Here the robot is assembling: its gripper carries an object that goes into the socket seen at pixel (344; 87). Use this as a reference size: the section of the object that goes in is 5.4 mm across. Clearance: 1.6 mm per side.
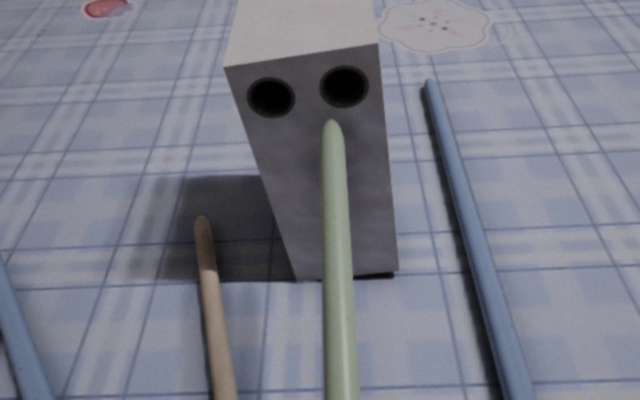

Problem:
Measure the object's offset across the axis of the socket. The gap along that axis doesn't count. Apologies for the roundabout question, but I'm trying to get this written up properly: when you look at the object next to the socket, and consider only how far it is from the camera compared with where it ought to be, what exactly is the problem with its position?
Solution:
It's too far from the camera
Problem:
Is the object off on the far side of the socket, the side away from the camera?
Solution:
Yes
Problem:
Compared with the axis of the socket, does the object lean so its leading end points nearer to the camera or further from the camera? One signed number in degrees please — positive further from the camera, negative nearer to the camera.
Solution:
-14
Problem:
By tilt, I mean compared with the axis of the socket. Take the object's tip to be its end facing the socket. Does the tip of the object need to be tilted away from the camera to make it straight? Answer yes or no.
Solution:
yes
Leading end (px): [330, 120]
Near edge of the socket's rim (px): [343, 69]
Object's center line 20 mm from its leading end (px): [334, 200]
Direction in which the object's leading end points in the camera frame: [-0.02, -0.86, 0.51]
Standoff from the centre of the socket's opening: 1.6 mm
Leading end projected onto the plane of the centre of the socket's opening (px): [330, 116]
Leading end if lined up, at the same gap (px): [344, 91]
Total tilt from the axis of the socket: 14 degrees
